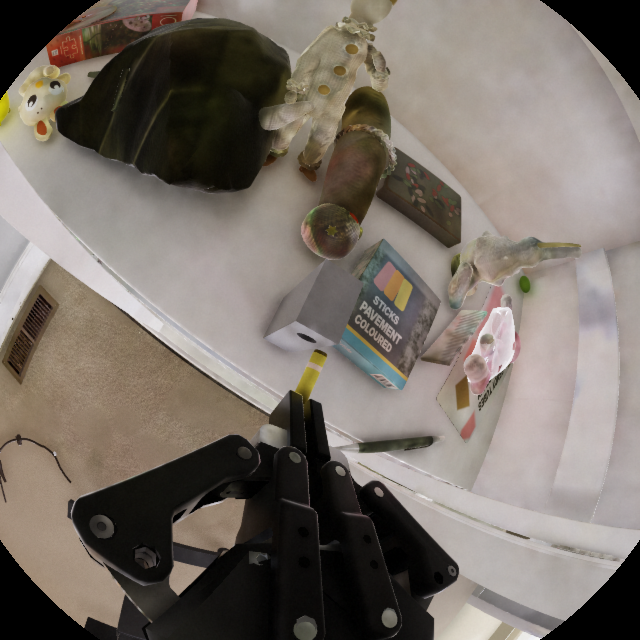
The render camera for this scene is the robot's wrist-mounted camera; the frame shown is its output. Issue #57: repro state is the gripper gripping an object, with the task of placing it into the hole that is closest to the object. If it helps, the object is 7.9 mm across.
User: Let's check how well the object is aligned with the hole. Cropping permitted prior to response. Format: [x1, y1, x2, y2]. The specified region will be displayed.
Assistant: [280, 290, 380, 390]
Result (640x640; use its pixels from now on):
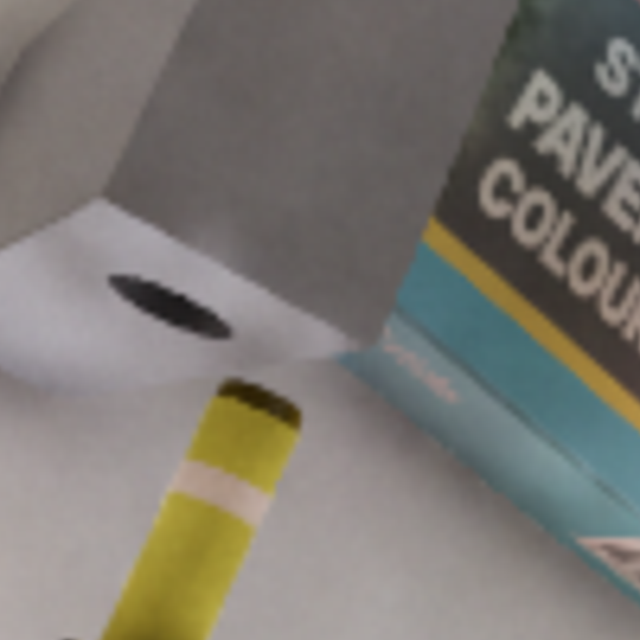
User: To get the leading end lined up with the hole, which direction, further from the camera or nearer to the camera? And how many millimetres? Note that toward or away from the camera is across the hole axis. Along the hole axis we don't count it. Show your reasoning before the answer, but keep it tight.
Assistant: Leading end at (264, 396), hole at (170, 307)
Gap along the axis ≈ 2.9 mm
Pushed straight in, it lands at (278, 365)
Its miss has a component of 8.1 px further from the camera
Scale that way ≈ 2.86 px/mm
Offset = 8.1 / 2.86 = 2.8 mm
Final answer: Nearer, 2.8 mm
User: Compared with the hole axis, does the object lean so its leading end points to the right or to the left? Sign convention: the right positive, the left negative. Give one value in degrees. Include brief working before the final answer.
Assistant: Leading end at (264, 396)
20 mm back along its center line: (163, 617)
If it were straight, that would be at (165, 618)
The difference has a component of 1.8 px to the left
At about 12.5 px/mm, that's 1.8 / 12.5 = 0.1 mm
Its tail end leans asin(0.1 / 20) = 0° that way
Final answer: 0
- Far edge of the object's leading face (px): (259, 404)
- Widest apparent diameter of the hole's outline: 137 px
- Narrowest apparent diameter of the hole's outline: 32 px
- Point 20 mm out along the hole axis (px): (67, 530)
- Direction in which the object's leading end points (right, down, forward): [0.40, -0.86, 0.31]
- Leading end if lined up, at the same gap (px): (155, 339)
